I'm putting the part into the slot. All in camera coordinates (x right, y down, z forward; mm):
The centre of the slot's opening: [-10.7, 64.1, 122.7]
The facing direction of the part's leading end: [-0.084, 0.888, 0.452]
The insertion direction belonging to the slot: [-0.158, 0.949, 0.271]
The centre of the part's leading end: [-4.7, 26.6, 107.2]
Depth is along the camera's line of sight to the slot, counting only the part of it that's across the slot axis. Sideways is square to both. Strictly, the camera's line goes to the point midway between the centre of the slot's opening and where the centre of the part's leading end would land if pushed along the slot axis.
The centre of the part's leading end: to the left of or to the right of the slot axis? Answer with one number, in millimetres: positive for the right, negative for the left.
-0.2

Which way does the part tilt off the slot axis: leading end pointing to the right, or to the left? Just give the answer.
Right

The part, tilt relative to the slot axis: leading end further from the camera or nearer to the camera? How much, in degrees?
11° further

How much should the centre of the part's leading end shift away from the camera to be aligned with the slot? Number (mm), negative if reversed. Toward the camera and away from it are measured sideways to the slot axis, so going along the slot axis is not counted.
4.6
